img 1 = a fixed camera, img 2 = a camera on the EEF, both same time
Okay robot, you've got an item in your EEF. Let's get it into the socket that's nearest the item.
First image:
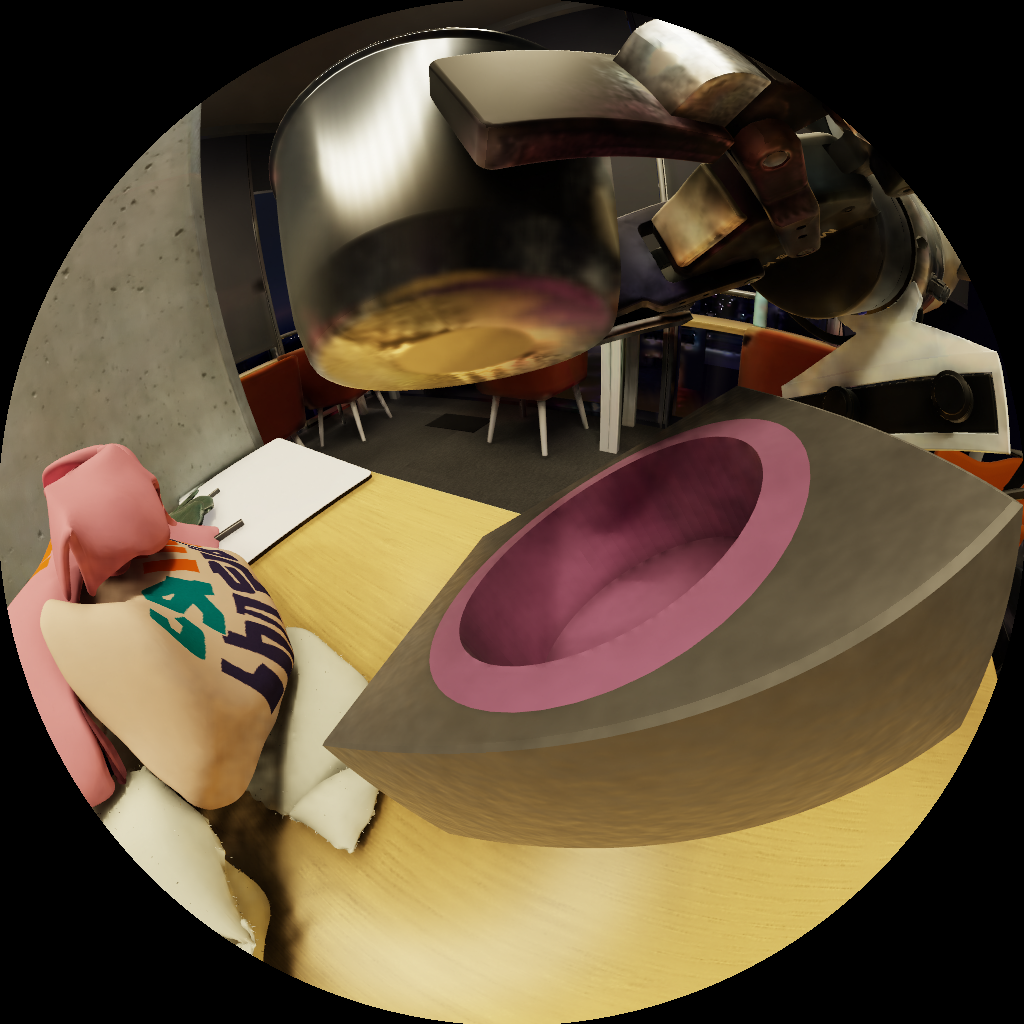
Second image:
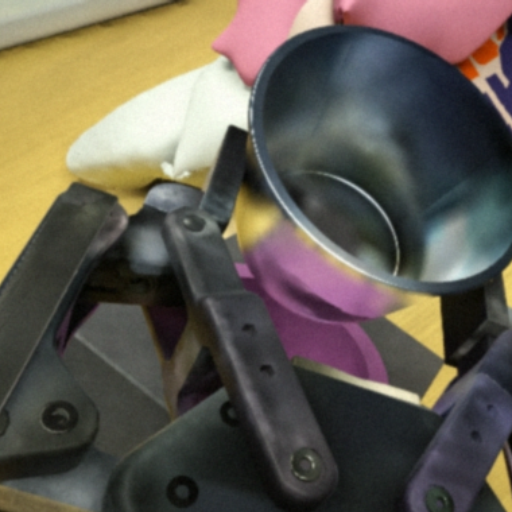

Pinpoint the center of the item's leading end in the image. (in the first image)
[464, 354]

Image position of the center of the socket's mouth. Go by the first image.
[596, 529]

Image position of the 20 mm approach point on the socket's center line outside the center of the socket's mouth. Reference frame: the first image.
[542, 449]

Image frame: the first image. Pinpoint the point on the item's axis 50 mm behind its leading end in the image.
[442, 172]

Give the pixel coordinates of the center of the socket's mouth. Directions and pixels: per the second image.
[278, 345]

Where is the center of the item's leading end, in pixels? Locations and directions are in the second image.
[322, 241]

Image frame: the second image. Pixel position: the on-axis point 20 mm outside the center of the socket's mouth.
[301, 302]

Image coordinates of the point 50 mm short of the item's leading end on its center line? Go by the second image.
[397, 153]

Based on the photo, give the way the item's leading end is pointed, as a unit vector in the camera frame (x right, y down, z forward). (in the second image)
[-0.42, 0.41, 0.81]

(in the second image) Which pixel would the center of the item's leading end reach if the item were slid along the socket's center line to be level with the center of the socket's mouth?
[269, 338]

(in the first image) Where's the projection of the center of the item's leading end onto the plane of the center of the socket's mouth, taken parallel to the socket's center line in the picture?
[595, 538]

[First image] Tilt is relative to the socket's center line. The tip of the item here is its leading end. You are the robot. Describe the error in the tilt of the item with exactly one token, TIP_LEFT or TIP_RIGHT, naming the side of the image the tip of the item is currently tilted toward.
TIP_LEFT

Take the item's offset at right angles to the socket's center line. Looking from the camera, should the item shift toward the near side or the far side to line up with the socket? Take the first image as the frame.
Far side

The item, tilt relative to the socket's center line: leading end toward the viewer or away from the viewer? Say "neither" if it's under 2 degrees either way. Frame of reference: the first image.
toward

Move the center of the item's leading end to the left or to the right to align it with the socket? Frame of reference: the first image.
right

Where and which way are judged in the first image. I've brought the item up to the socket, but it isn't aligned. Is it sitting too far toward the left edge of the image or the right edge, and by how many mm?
The left edge, 1.2 mm

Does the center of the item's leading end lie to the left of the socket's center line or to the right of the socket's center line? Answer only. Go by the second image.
left

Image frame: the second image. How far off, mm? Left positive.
3.8 mm
